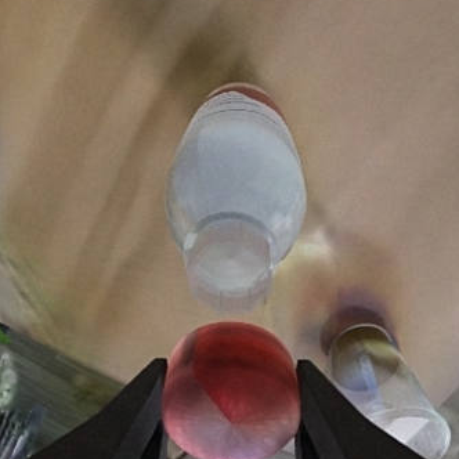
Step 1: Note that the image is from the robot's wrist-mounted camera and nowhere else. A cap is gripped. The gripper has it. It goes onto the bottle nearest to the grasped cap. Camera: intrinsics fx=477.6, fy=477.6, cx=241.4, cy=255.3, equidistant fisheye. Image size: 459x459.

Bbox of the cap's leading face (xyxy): [168, 321, 295, 421]
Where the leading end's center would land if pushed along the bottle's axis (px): (234, 299)
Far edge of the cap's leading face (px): (229, 421)
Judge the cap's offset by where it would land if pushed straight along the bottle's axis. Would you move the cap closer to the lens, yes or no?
Yes
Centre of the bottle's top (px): (229, 279)
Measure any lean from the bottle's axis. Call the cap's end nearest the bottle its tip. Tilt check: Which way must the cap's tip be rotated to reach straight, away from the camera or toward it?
The tip must be rotated 3.5° toward the camera.
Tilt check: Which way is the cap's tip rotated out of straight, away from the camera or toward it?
The tip is rotated 3.5° away from the camera.
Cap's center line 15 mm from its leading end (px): (231, 416)
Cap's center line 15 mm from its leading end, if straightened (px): (230, 419)
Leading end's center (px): (231, 375)
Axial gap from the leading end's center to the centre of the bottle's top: 34.6 mm
